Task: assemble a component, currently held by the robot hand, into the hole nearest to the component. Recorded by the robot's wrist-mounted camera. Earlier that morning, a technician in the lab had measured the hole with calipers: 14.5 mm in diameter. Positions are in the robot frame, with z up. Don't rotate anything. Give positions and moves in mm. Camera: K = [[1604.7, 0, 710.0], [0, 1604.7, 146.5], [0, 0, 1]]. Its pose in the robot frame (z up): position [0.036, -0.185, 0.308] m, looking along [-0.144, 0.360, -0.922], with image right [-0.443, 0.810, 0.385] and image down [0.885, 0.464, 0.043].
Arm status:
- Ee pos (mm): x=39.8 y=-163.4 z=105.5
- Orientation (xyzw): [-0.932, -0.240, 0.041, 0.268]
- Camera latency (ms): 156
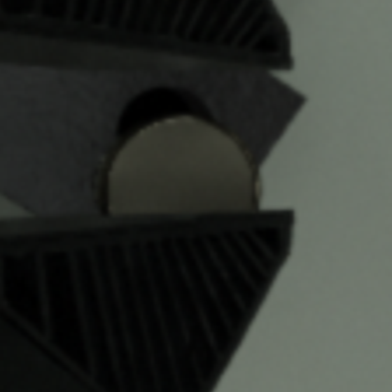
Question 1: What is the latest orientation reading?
[-0.932, -0.240, 0.041, 0.268]
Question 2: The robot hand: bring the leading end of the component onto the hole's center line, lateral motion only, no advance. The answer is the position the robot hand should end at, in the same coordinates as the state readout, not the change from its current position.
x=30.8 y=-163.4 z=105.5
